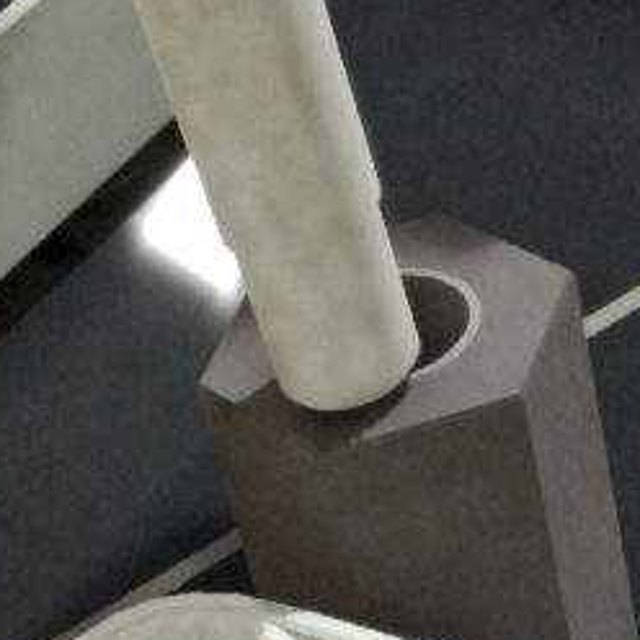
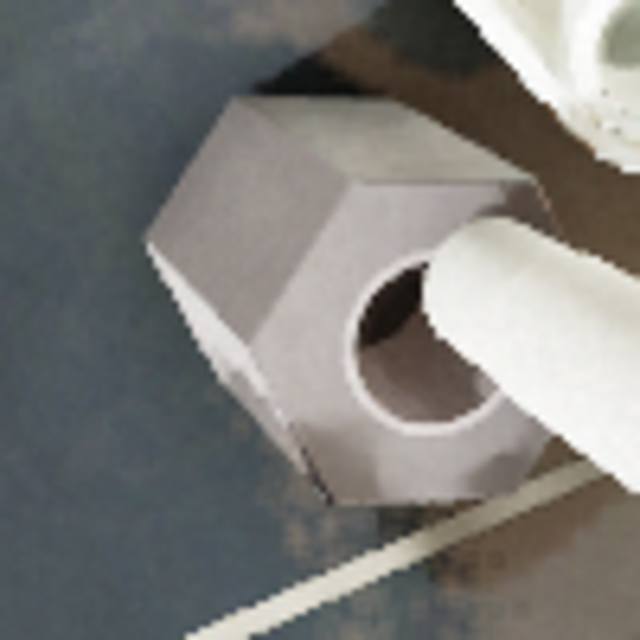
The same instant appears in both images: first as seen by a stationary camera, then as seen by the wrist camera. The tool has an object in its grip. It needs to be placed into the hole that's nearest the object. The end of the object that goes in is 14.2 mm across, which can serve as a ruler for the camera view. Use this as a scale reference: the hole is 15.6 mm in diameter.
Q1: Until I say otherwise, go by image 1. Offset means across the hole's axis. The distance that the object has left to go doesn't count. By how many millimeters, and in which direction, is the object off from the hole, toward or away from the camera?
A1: 6 mm toward the camera

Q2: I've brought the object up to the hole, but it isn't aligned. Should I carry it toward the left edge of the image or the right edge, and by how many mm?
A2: The right edge, 4 mm

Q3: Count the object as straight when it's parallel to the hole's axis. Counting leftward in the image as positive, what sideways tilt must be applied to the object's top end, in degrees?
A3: -4°

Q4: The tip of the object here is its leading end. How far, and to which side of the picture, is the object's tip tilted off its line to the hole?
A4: 4° to the right

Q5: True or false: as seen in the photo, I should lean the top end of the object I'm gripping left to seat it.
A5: False
